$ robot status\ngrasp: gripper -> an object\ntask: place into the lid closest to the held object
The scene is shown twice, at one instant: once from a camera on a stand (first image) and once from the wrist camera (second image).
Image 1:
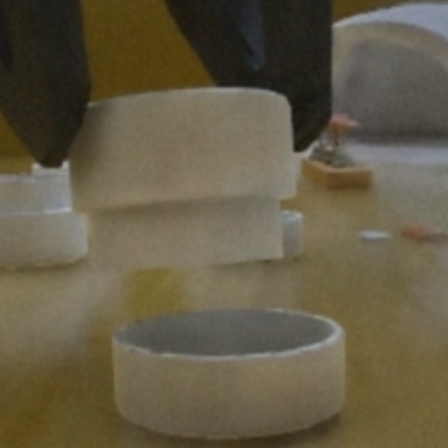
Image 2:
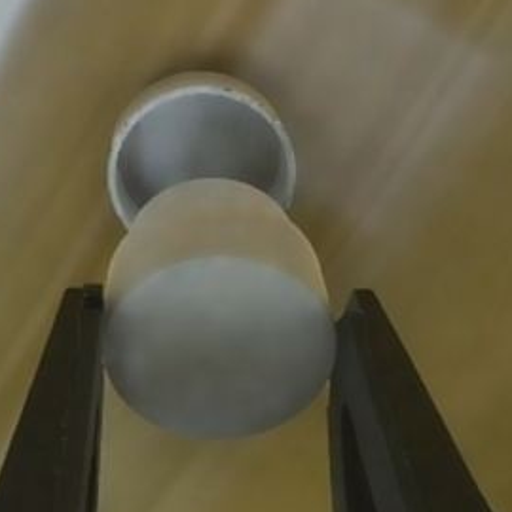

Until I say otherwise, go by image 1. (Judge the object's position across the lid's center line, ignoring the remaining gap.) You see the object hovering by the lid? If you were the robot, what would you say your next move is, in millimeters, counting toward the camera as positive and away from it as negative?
+8.4 mm
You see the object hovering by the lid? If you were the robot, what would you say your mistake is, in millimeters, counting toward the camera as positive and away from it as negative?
-8.4 mm
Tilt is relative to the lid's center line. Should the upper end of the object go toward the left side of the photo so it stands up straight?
No
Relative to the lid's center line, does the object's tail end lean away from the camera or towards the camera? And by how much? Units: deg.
away, 8 degrees
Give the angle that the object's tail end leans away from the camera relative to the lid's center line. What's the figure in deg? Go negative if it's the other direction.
8
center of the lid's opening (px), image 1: (227, 330)
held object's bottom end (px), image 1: (188, 264)
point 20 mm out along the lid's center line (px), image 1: (223, 193)
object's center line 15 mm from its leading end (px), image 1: (180, 165)
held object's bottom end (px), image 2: (211, 251)
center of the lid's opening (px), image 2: (201, 176)
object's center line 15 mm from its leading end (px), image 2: (215, 311)
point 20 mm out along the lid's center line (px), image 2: (209, 229)
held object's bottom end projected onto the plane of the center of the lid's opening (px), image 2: (207, 227)
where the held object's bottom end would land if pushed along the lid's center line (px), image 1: (189, 320)
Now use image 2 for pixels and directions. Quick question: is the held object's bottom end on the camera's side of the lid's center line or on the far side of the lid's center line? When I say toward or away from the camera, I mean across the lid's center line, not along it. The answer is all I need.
far side
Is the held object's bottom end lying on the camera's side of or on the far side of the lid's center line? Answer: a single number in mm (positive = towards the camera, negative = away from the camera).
-10.0
